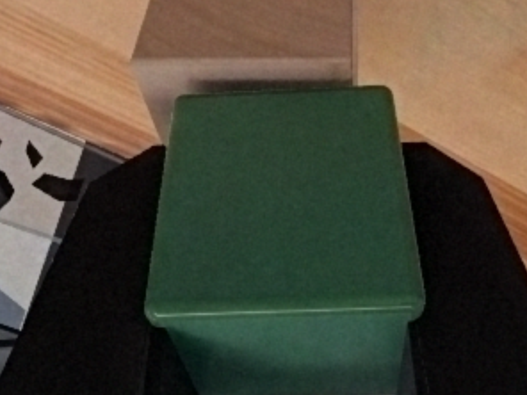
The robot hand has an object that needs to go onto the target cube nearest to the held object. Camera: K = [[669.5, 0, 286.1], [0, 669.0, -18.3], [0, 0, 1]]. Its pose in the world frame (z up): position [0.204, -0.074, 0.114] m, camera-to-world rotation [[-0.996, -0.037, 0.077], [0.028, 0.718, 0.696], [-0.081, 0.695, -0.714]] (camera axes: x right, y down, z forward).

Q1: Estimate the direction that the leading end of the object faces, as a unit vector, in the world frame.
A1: [0.09, 0.02, -1.00]
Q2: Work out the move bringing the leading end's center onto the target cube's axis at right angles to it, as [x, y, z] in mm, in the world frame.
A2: [5.4, -2.4, 0.0]
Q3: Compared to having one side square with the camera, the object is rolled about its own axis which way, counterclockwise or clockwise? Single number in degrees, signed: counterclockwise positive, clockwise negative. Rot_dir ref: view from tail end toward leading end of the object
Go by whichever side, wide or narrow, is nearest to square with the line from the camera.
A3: 3
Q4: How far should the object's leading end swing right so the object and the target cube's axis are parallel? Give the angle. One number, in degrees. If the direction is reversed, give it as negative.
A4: 5
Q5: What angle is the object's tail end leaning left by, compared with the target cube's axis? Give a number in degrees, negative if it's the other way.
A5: -5
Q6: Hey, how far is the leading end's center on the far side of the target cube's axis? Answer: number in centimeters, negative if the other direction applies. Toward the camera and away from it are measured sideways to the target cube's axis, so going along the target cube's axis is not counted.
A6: 0.18
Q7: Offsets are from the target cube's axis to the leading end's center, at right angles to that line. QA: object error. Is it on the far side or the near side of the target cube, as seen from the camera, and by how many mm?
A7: Far side, 1.8 mm
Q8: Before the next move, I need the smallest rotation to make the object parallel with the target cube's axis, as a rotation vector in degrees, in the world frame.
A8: [-1, 5, 0]
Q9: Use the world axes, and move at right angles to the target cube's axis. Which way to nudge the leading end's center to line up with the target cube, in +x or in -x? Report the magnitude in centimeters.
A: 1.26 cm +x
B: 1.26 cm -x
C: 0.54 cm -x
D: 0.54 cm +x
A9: D
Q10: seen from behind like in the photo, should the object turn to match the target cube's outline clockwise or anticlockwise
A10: anticlockwise
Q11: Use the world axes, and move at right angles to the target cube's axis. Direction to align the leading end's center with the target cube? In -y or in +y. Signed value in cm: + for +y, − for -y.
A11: -0.24
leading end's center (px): (288,148)
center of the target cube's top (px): (252,127)
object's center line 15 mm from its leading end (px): (290,248)
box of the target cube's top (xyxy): [126, 63, 358, 181]
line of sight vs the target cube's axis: 57°
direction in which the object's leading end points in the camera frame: [-0.01, -0.68, 0.73]
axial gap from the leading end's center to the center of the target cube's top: 0.17 cm
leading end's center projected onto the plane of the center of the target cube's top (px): (289,138)
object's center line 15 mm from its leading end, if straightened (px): (279,249)
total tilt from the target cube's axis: 5°
